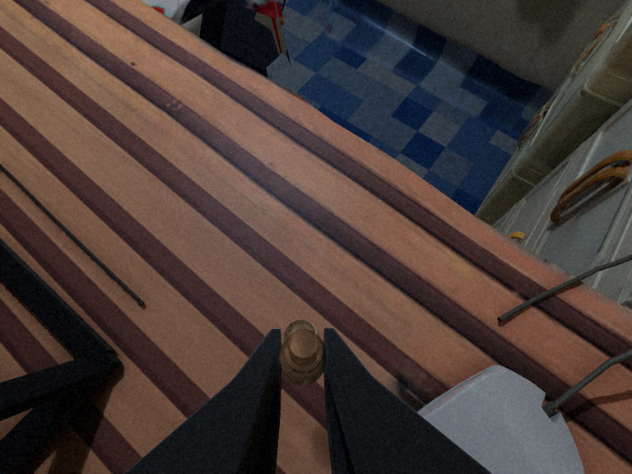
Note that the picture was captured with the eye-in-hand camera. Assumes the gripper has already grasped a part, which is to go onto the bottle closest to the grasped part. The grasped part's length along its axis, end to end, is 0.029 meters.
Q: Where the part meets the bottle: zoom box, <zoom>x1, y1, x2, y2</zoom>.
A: <zoom>200, 260, 370, 430</zoom>
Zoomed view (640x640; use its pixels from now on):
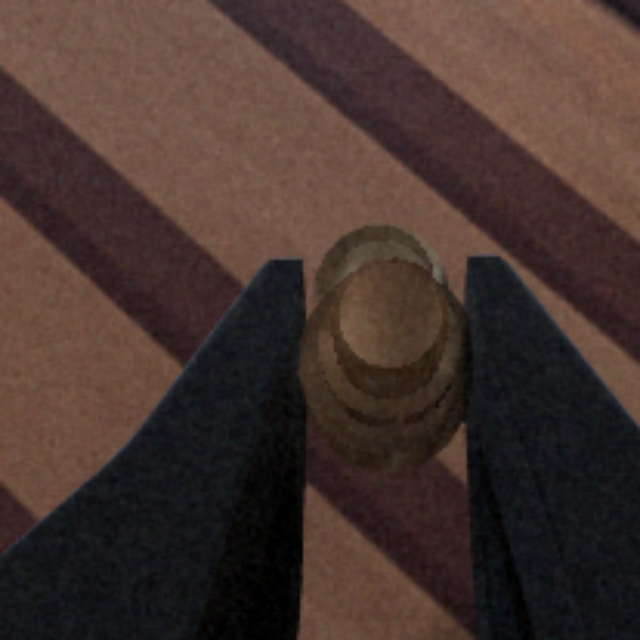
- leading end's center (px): [388, 384]
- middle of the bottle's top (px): [378, 280]
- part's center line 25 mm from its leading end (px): [389, 326]
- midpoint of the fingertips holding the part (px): [385, 314]
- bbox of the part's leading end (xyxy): [306, 302, 469, 472]
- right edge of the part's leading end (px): [469, 385]
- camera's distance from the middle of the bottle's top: 13.1 cm
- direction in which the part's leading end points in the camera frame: [-0.03, 0.47, 0.88]
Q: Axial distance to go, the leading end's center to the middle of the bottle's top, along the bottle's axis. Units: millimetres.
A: Can't tell exactly when looking along the axis: probably 1 to 16 mm. A look from the side would help.
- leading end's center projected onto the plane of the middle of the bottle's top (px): [390, 389]
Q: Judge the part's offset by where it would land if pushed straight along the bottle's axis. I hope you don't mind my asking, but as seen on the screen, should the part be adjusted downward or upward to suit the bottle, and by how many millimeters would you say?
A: Upward, 10 mm
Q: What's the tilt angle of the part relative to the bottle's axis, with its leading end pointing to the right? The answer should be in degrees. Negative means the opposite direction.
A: -1
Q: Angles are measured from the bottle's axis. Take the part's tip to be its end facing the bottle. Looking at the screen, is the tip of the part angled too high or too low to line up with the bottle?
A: Too low
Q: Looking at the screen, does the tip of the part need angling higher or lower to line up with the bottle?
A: Higher
